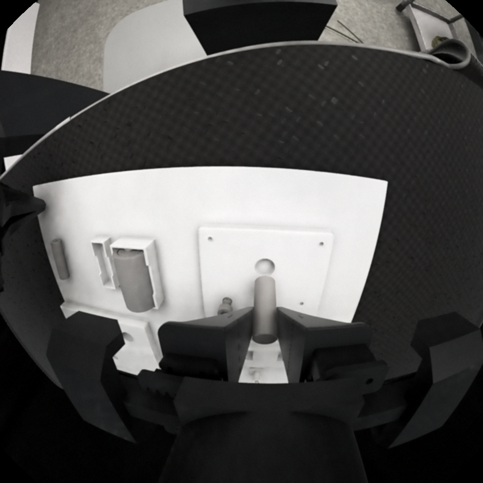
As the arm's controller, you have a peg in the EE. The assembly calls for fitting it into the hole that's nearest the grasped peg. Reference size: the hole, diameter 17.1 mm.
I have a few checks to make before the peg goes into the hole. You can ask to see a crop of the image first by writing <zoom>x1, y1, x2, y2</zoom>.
<zoom>190, 250, 320, 380</zoom>
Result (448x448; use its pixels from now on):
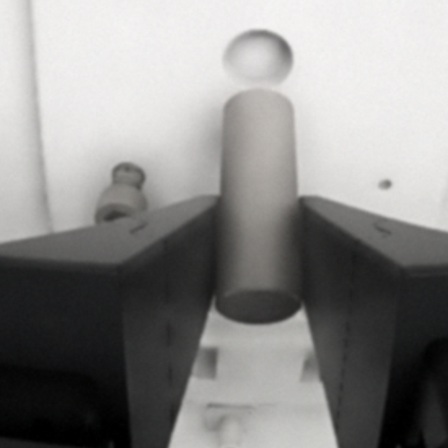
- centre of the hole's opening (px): (257, 61)
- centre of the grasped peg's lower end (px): (258, 110)
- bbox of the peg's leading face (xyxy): [222, 86, 294, 133]
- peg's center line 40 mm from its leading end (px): (258, 266)
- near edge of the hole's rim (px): (256, 29)
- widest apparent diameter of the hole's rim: 71 px
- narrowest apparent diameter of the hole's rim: 61 px
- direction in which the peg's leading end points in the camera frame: [0.07, -0.62, 0.78]
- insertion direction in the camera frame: [0.07, -0.38, 0.92]
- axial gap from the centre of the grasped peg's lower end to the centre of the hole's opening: 17.1 mm
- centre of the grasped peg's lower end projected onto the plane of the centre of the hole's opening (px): (256, 73)
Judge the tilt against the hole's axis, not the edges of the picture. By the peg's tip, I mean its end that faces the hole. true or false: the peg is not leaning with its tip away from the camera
true
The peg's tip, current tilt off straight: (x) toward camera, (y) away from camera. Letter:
x
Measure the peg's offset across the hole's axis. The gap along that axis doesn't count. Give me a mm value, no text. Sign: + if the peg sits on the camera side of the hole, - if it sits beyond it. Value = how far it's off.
-3.3
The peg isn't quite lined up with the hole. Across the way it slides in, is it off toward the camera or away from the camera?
away
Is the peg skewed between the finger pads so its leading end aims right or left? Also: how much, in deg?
left, 0.6 degrees
